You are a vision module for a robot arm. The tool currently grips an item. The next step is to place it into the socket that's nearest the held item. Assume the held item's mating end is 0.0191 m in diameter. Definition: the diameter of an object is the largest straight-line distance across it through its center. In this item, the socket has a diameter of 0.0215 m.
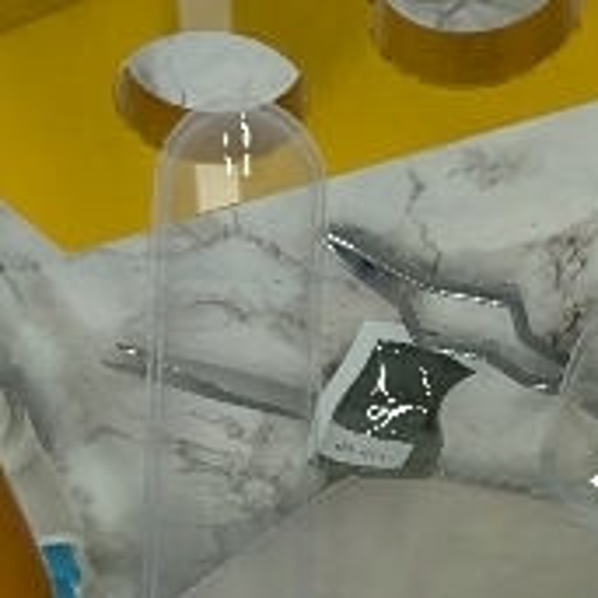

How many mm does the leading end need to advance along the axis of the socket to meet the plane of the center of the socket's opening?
3 mm

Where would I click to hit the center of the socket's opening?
[212, 103]

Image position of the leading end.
[244, 104]

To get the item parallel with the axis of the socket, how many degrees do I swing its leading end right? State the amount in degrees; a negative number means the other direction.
-1.2

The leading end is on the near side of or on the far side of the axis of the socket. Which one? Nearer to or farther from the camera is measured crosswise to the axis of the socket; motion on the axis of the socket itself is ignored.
Near side

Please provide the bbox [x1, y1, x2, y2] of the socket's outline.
[116, 33, 305, 161]

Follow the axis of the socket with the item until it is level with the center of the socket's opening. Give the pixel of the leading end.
[244, 76]

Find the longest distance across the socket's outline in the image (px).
190 px

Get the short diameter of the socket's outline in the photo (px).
128 px

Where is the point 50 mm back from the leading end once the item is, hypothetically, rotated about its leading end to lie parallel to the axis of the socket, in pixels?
[240, 532]

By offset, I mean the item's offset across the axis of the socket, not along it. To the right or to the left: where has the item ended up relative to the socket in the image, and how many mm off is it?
To the right, 4 mm

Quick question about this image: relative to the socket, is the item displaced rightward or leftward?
It's displaced rightward.

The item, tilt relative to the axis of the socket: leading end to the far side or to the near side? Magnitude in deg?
Near side, 13.2 degrees

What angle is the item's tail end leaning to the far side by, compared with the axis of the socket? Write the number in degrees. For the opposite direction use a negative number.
13.2

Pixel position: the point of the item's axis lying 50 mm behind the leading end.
[229, 554]
